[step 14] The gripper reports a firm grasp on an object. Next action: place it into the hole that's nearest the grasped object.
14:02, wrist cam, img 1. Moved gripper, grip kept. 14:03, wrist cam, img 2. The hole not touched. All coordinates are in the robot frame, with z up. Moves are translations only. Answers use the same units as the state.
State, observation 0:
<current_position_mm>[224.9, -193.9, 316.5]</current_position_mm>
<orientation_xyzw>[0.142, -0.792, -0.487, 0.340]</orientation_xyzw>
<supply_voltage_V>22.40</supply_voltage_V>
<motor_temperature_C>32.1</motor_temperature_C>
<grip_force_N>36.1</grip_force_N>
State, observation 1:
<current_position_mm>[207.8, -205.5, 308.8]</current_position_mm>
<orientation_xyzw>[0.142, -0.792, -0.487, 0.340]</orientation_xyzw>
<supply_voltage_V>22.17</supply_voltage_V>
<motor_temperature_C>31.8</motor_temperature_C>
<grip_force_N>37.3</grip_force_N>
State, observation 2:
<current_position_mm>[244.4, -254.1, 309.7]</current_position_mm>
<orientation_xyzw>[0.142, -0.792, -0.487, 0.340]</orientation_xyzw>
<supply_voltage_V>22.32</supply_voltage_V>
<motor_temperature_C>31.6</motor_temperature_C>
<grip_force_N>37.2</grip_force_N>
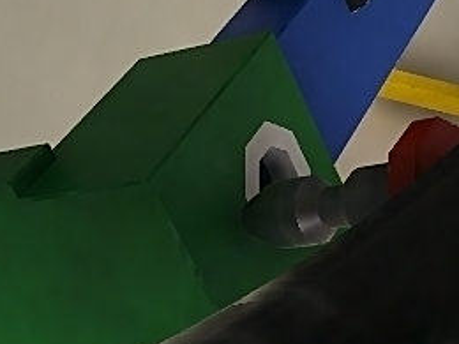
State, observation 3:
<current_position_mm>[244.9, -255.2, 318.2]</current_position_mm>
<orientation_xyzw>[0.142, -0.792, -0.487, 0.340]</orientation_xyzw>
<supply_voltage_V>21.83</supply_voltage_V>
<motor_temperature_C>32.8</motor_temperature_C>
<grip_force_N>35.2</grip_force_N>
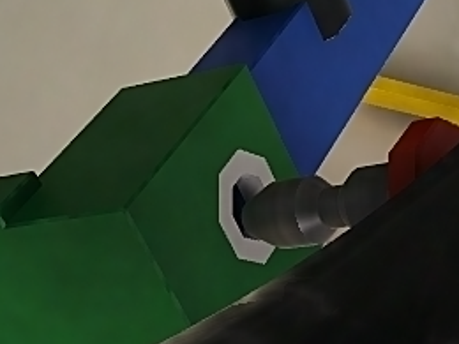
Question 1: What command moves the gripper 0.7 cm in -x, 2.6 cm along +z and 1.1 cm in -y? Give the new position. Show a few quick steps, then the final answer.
Now at [244.9, -255.2, 318.2]
Move by [-7.0, -11.0, 26.0]
x: 244.9 - 7.0 = 237.9
y: -255.2 - 11.0 = -266.2
z: 318.2 + 26.0 = 344.2
Final answer: [237.9, -266.2, 344.2]
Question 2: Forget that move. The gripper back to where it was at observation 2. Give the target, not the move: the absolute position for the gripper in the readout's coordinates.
[244.4, -254.1, 309.7]
